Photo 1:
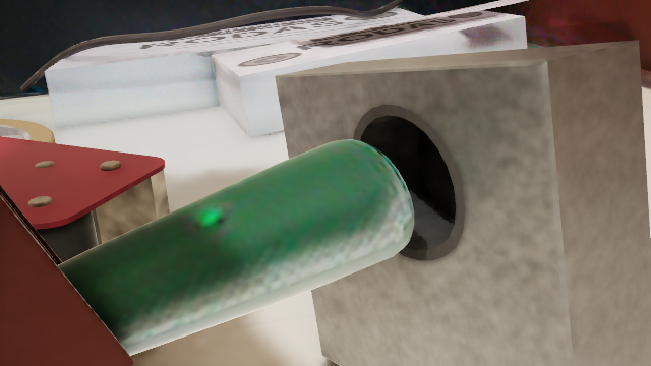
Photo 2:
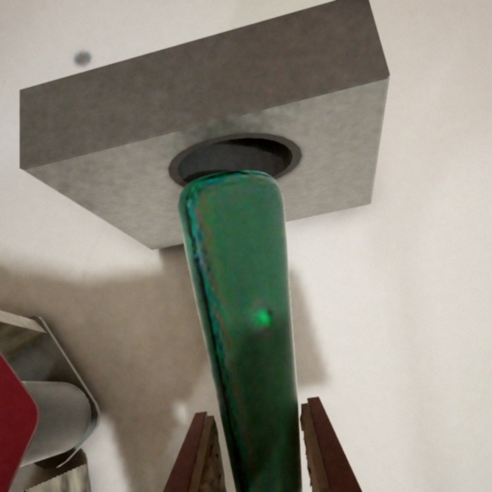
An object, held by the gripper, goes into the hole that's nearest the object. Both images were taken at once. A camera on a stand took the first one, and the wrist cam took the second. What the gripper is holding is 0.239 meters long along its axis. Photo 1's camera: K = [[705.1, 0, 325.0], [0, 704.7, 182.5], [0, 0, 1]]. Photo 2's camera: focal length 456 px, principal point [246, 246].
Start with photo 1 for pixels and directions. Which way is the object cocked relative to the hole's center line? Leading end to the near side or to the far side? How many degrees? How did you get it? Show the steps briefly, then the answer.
Leading end at [378, 192]
50 mm back along its center line: [178, 276]
If it were straight, that would be at [174, 256]
The difference has a component of 3.6 px to the far side
At about 1.45 px/mm, that's 3.6 / 1.45 = 2.5 mm
Its rear end leans asin(2.5 / 50) = 3° that way, so its leading end points to the near side
Answer: 3° to the near side
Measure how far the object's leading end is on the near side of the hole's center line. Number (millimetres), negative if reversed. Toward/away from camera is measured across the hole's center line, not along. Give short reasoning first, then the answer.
Photo 1: leading end at [378, 192], hole at [402, 184]
Photo 2: leading end at [228, 183], hole at [235, 165]
Let g be the gap along the axis, d the offset away from photo 1's camera, and s the offset downward in photo 1
s ≈ 0.3 mm
In photo 1 it looks 5.9 mm out along the axis: 0.81 g + 0.58 d = 5.9
In photo 2 it looks -3.2 mm across the axis (right is positive): -0.9 d + 0.44 s = -3.2
Solving: g = 4.6 mm, d = 3.7 mm
Answer: -3.7
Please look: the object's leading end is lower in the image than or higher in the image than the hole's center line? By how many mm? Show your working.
Leading end at [378, 192], hole at [402, 184]
Gap along the axis ≈ 4.7 mm
Pushed straight in, it lands at [394, 187]
Its miss has a component of 1.2 px toward the bottom of the picture
Scale that way ≈ 4.31 px/mm
Offset = 1.2 / 4.31 = 0.3 mm
Answer: 0.3 mm lower
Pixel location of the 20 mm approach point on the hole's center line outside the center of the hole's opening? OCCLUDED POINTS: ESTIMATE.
[330, 206]
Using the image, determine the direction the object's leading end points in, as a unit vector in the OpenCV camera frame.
[0.83, -0.33, 0.45]
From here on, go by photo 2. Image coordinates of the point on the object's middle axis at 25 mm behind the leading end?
[239, 263]
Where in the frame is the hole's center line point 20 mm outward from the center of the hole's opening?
[245, 226]
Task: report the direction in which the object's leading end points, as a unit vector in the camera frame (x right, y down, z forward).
[-0.14, -0.97, 0.20]
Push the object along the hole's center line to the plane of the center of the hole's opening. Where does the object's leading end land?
[226, 170]
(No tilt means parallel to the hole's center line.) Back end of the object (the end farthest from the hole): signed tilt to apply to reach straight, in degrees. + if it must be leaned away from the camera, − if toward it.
-5°
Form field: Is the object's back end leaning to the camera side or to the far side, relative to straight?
The back end leans 5° to the far side.
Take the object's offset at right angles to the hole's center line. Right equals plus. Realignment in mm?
3.1 mm
